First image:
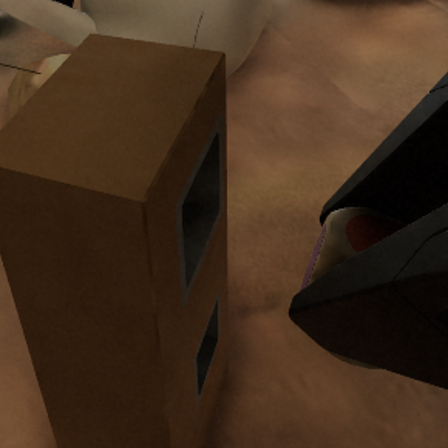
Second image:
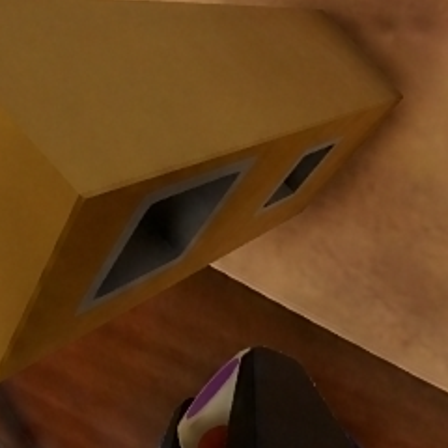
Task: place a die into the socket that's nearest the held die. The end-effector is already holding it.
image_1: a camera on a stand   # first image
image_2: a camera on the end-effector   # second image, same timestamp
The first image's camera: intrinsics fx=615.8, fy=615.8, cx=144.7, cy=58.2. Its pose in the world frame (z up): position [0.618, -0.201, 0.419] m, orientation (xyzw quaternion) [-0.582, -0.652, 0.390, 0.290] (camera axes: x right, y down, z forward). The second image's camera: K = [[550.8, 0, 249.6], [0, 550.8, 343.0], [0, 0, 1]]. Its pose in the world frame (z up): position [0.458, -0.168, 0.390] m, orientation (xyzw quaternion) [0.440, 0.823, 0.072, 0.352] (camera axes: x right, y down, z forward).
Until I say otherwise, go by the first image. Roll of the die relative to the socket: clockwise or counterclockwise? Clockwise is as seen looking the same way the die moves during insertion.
clockwise
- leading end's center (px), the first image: (312, 260)
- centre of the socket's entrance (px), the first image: (202, 207)
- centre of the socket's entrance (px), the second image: (167, 235)
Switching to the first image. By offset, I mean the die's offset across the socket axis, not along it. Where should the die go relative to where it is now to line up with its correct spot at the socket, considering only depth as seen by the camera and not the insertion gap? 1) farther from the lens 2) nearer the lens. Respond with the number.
1
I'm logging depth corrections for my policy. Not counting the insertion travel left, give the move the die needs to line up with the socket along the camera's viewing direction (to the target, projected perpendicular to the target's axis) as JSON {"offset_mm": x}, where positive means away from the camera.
{"offset_mm": 12.5}
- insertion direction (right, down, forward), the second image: [-0.67, -0.74, 0.04]
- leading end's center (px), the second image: (212, 387)
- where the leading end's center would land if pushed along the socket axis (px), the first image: (184, 228)
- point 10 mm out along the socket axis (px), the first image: (245, 218)
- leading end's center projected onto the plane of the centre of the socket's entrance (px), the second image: (120, 284)
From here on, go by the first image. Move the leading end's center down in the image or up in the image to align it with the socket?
up
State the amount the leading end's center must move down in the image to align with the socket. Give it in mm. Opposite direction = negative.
-5.2
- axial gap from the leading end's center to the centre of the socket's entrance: 26.5 mm
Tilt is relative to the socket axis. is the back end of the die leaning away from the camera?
yes
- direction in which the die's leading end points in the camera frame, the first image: [-0.90, -0.33, 0.28]
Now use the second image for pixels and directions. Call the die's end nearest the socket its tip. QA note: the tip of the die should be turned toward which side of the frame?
Right
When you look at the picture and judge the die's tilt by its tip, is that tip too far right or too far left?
The tip is too far left.
